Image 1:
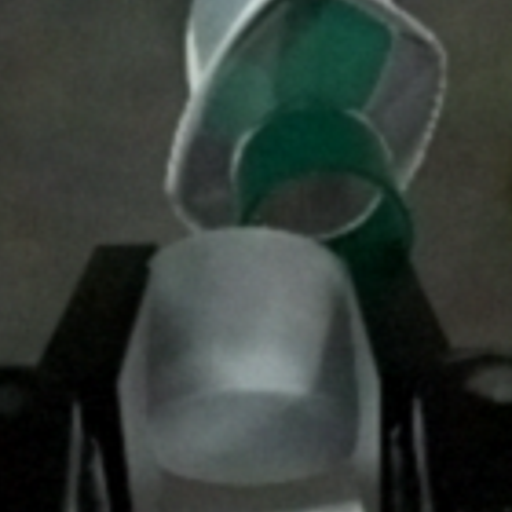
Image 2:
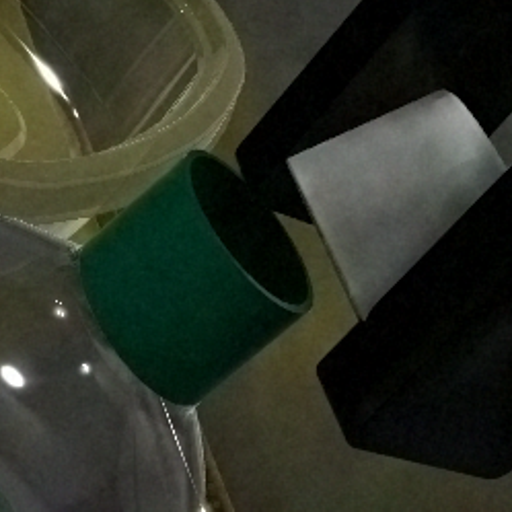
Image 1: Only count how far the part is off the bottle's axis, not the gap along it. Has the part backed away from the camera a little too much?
Yes

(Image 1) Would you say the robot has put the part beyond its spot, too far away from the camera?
Yes

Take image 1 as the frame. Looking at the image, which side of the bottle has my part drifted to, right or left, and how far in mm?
Left, 9.5 mm

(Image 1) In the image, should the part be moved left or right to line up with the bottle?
Right

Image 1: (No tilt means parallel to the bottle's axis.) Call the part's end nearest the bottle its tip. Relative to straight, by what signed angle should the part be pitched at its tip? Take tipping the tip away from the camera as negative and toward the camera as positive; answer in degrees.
-23°

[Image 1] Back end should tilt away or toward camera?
toward

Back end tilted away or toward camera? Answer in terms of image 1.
away
